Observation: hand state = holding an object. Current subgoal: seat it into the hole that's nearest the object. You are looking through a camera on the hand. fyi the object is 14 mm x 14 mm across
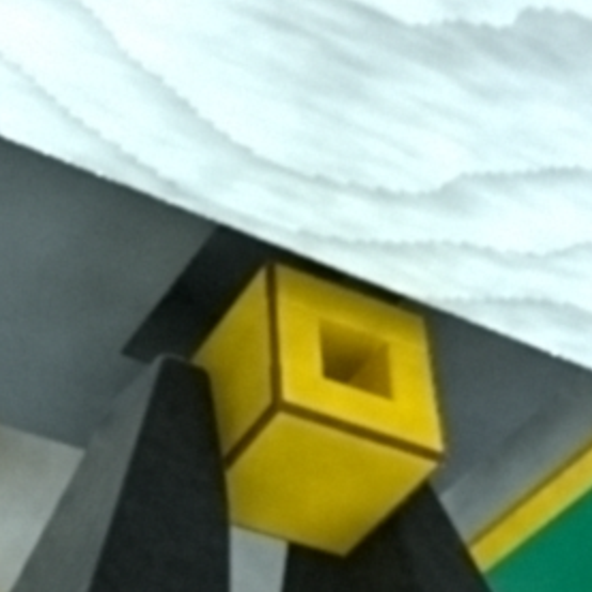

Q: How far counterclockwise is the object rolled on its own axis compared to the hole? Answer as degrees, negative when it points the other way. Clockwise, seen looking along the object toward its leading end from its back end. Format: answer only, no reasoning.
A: 2
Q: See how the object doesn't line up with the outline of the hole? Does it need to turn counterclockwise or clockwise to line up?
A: clockwise
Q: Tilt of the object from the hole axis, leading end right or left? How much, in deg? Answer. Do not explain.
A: Right, 1°
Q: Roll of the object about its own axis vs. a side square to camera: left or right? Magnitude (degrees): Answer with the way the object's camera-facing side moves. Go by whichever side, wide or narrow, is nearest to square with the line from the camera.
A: Right, 33°
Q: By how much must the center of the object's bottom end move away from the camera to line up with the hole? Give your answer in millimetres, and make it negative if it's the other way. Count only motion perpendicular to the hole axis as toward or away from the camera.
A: 1.8
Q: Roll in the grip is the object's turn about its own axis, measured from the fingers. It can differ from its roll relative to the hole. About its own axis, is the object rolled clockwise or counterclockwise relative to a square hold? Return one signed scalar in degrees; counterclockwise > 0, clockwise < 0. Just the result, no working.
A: 2
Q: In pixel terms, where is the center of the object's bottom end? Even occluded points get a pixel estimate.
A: (303, 341)
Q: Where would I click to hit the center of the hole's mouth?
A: (260, 324)
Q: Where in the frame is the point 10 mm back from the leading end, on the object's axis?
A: (310, 443)
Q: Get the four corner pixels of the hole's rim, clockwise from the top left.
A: (221, 220), (407, 293), (293, 413), (117, 354)
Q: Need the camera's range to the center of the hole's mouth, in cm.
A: 11.7 cm
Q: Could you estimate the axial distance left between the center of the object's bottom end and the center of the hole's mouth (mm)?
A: 3.8 mm
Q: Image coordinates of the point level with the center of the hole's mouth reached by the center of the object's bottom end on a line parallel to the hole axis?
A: (299, 305)
